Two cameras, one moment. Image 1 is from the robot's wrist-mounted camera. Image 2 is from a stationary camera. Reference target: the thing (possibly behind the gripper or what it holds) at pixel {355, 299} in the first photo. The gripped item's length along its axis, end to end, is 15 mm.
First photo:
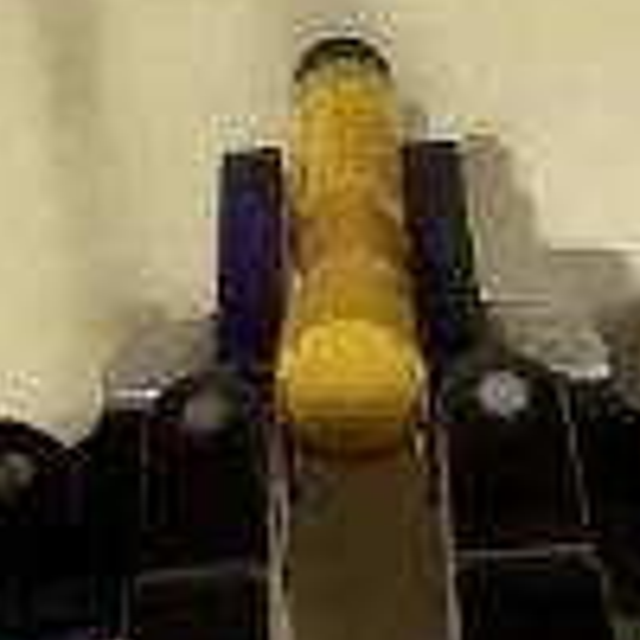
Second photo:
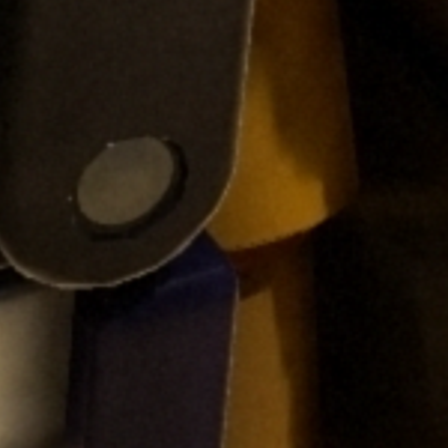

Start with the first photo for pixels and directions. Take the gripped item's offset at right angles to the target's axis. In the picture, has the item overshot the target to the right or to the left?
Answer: It has overshot to the left.
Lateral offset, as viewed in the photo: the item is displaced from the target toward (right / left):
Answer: Left
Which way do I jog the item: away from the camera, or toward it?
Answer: toward
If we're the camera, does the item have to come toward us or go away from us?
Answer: toward us
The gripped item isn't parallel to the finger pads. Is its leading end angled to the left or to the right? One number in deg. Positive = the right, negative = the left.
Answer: 0
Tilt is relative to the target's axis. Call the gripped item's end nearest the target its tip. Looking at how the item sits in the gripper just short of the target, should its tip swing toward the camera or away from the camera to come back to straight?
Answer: Its tip should swing 9° toward the camera.
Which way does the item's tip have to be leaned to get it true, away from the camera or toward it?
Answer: Toward
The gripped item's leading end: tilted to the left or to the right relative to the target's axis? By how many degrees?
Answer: 0 degrees
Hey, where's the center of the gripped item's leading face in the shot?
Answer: (349, 337)
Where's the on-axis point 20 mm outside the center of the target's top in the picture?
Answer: (361, 403)
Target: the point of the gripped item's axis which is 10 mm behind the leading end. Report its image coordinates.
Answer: (350, 374)
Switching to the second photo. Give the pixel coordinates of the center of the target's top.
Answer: (191, 226)
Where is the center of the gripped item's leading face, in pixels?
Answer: (201, 209)
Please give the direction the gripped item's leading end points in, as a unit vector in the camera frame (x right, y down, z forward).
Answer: [0.12, 0.95, 0.28]
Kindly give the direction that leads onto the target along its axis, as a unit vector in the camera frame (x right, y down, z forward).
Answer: [0.05, 0.91, 0.41]
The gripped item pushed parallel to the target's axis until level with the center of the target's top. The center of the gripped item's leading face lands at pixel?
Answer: (204, 254)
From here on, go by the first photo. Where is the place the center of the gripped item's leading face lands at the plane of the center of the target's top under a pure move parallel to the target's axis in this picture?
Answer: (348, 325)
